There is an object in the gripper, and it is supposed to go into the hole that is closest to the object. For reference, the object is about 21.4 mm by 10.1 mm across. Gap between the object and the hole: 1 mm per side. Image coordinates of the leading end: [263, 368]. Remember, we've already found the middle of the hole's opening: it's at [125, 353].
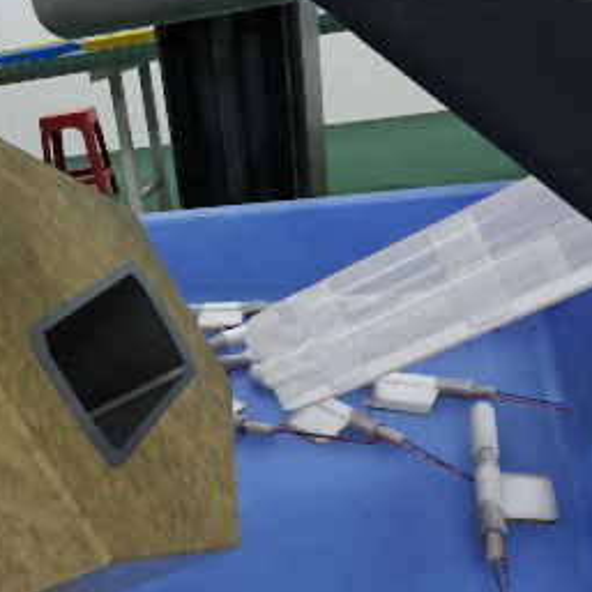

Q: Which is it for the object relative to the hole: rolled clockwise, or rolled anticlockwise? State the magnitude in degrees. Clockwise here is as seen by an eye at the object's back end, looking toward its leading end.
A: 12° clockwise

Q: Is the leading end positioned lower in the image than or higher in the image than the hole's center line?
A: lower

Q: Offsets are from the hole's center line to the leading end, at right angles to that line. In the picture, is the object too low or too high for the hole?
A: It's too low in the picture.

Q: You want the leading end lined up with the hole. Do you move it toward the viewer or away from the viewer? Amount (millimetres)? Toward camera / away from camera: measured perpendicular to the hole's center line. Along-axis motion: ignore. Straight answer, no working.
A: 10.7 mm toward

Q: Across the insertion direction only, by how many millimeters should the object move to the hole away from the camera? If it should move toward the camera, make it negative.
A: -10.7 mm

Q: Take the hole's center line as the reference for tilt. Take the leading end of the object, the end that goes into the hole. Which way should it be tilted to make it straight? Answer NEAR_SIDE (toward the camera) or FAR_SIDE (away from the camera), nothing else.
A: FAR_SIDE

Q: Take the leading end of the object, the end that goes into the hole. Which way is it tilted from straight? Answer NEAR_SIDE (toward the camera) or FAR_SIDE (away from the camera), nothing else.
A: NEAR_SIDE
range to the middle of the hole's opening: 8.0 cm
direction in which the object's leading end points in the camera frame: [-0.83, 0.36, 0.42]
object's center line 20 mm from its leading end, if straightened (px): [448, 280]
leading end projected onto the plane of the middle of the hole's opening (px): [198, 399]
